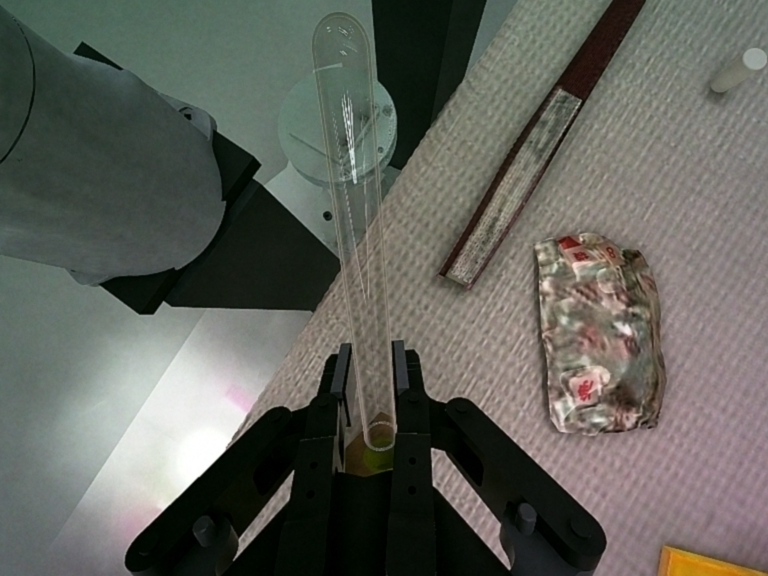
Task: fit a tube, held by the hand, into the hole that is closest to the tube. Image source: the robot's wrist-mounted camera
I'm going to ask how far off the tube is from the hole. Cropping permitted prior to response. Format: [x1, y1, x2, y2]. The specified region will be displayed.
[290, 320, 470, 500]
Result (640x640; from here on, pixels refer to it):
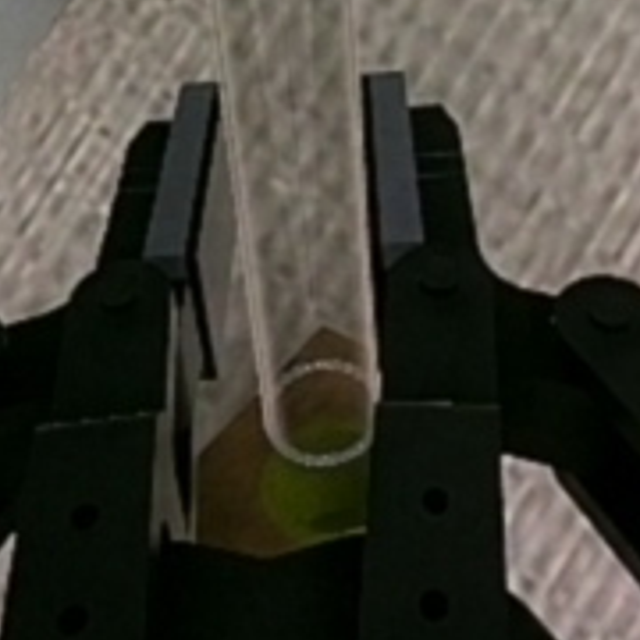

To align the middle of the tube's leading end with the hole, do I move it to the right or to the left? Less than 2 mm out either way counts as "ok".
ok
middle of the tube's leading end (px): (323, 412)
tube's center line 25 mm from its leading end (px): (312, 305)
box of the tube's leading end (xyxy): [264, 363, 383, 467]
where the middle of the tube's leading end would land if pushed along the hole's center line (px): (331, 489)
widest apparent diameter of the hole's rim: 120 px
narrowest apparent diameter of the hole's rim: 103 px

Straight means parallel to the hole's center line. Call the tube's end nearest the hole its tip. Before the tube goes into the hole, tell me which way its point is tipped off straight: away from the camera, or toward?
Away

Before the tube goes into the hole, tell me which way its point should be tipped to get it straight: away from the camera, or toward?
Toward
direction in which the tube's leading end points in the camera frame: [0.07, 0.89, 0.45]

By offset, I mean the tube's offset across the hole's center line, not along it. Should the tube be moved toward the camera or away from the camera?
away from the camera

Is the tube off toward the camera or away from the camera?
toward the camera

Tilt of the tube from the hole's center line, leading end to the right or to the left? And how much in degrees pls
0 deg
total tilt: 4 deg
